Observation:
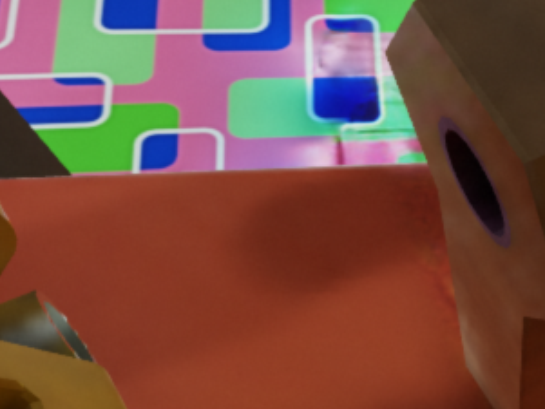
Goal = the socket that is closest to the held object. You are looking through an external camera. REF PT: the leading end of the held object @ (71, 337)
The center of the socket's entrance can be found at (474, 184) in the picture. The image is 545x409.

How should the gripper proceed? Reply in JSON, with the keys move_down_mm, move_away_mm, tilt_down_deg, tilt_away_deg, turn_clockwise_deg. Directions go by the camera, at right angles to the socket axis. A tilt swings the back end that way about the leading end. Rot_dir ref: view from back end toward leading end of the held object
{"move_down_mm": 1.4, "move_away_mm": -3.0, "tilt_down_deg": 1, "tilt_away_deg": 2, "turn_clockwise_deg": 0}
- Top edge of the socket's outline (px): (446, 129)
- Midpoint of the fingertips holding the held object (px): (26, 366)

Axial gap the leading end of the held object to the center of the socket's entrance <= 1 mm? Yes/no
No
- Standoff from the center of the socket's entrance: 33.0 mm
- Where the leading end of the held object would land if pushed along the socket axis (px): (459, 172)
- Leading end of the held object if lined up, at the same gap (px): (76, 357)
